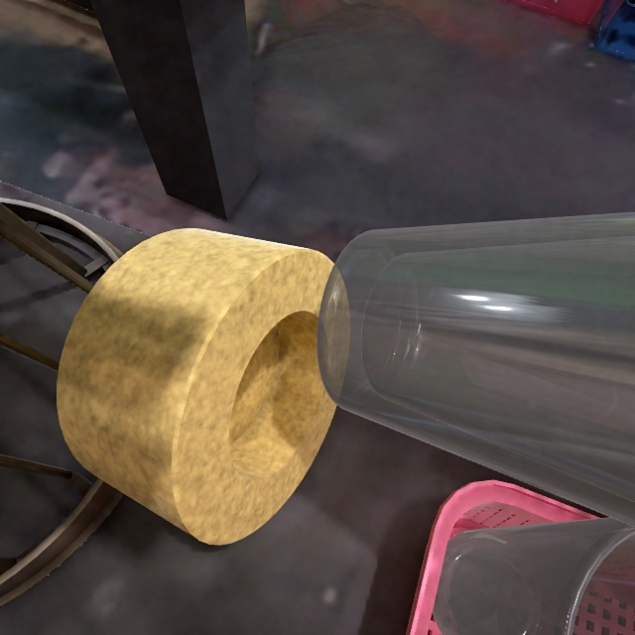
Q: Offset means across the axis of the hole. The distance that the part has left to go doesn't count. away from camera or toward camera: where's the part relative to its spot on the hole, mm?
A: toward camera, 8.6 mm

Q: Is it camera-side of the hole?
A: Yes.

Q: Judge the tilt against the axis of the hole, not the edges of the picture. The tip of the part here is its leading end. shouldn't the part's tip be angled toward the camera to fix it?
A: yes

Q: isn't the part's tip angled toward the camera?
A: no

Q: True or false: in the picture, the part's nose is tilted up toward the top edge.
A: False

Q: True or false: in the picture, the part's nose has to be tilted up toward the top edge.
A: True

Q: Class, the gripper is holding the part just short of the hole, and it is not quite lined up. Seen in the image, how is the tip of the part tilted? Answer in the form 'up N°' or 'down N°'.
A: down 4°

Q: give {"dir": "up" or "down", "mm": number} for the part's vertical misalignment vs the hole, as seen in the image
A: {"dir": "up", "mm": 29.7}

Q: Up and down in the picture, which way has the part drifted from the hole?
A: Up

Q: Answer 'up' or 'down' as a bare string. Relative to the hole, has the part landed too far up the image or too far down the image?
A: up
